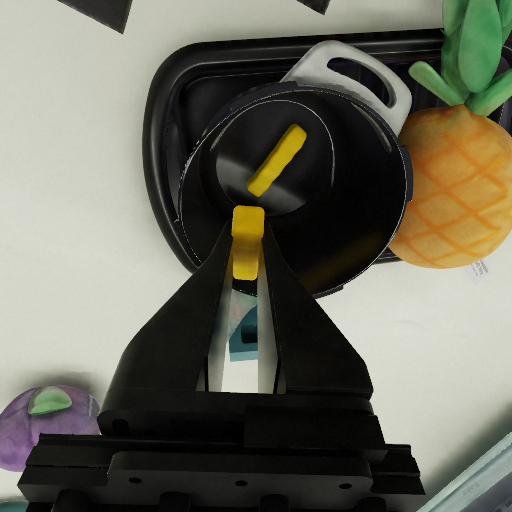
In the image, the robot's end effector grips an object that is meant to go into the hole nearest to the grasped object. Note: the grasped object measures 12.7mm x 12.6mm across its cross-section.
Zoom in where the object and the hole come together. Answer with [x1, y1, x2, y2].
[150, 180, 340, 370]
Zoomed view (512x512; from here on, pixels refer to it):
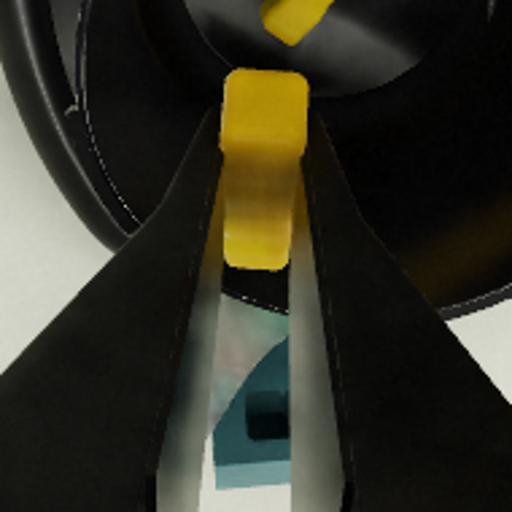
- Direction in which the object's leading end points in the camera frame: [-0.05, 0.40, 0.92]
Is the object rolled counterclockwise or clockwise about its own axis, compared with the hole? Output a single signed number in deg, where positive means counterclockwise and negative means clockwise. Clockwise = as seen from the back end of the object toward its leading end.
-8
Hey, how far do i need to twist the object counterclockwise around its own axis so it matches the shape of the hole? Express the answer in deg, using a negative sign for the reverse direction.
+8
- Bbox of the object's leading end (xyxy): [225, 213, 285, 273]
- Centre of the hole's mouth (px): [270, 414]
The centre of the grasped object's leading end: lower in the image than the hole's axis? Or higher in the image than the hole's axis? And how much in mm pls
Higher, 8 mm
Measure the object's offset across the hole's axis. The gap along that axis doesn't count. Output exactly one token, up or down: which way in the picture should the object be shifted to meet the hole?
down
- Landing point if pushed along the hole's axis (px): [246, 387]
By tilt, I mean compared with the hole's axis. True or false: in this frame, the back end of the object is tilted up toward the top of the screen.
False
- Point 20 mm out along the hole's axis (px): [273, 395]
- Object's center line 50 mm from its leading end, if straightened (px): [265, 98]
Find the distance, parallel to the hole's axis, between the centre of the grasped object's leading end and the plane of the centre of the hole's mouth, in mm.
Unclear when looking along the axis: roughly 86 to 115 mm. A look from the side would settle it.
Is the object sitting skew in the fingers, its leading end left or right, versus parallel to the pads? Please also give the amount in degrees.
0°
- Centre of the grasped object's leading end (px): [256, 243]
